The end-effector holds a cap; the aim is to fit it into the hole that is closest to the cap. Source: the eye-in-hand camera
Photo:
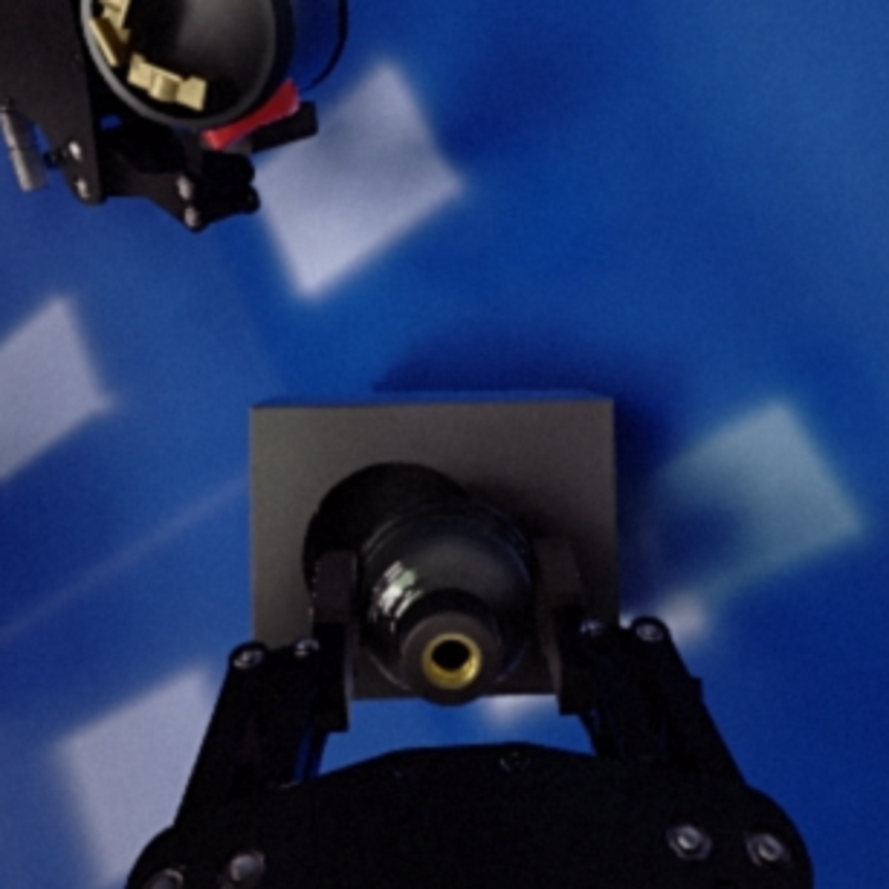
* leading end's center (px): (444, 580)
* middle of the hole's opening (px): (397, 557)
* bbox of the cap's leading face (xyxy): [354, 494, 533, 664]
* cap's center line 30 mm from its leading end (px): (451, 657)
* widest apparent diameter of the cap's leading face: 180 px
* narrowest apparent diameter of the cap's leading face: 169 px
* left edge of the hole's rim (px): (302, 556)
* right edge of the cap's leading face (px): (534, 580)
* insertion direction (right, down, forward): [-0.02, 0.04, 1.00]
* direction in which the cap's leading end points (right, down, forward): [-0.04, -0.12, 0.99]
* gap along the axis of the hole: 0.0042 m
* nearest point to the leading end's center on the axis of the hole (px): (396, 562)
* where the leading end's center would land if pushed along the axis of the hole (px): (444, 574)
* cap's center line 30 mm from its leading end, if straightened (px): (448, 632)

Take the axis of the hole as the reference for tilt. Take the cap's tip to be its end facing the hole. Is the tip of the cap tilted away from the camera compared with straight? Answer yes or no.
no

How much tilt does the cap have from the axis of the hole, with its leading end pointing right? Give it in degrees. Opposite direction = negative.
-1.0

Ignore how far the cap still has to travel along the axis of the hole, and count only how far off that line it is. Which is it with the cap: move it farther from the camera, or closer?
Move it closer to the camera, 4.1 mm.

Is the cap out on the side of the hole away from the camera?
Yes
